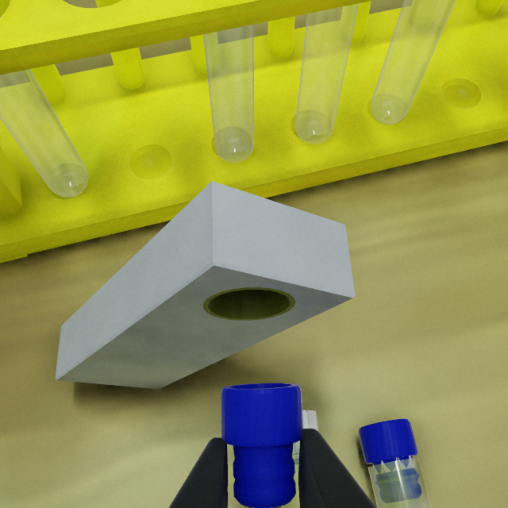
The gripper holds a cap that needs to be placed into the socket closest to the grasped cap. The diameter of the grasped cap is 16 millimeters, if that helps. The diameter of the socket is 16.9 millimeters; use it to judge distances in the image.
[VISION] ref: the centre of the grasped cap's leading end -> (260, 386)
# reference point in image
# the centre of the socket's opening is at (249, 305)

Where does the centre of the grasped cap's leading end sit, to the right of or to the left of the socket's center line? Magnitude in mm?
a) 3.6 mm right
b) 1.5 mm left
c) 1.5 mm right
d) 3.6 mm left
c

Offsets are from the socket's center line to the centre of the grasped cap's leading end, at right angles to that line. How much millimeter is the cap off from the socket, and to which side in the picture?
1.5 mm to the right

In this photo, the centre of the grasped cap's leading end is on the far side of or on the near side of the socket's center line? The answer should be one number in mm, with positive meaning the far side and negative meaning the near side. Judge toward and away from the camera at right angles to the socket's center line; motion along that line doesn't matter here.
+3.1

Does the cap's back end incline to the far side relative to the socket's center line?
yes

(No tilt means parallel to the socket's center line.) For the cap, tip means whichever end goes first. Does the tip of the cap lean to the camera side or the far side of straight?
It leans to the camera side, by 16°.

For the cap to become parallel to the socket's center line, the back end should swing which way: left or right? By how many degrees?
right, 1°

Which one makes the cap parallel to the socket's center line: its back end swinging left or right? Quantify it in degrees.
right, 1°

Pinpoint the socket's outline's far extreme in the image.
(250, 318)

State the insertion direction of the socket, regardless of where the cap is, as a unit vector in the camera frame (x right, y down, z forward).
[-0.05, -0.90, 0.44]

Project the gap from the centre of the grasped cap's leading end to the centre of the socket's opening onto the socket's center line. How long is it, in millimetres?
16.0 mm

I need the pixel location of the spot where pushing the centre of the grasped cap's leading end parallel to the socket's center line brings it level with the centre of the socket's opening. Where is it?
(256, 310)
